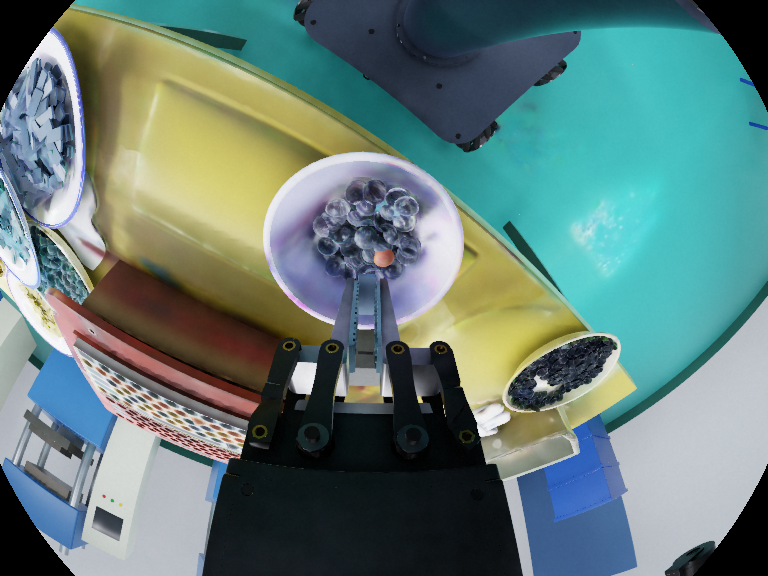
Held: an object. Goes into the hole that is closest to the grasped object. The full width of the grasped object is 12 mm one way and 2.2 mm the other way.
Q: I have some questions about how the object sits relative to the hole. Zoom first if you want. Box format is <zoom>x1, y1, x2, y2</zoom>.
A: <zoom>300, 250, 410, 360</zoom>
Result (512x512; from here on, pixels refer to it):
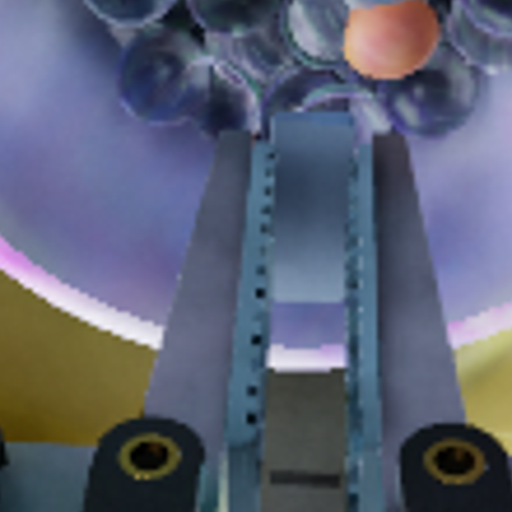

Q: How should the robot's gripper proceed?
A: Swing the object's rear end 3 degrees to the right, pivoting on its leading end. Shift the object 2.6 mm to the right and 3.9 mm nearer to the camera. Then push it straight in.

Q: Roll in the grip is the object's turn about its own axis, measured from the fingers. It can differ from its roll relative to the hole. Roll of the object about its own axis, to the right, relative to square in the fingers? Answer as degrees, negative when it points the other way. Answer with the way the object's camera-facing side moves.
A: +2
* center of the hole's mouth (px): [305, 479]
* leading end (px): [308, 298]
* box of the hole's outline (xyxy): [268, 471, 342, 487]
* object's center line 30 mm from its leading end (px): [312, 141]
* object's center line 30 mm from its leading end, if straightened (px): [324, 146]
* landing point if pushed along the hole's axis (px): [292, 459]
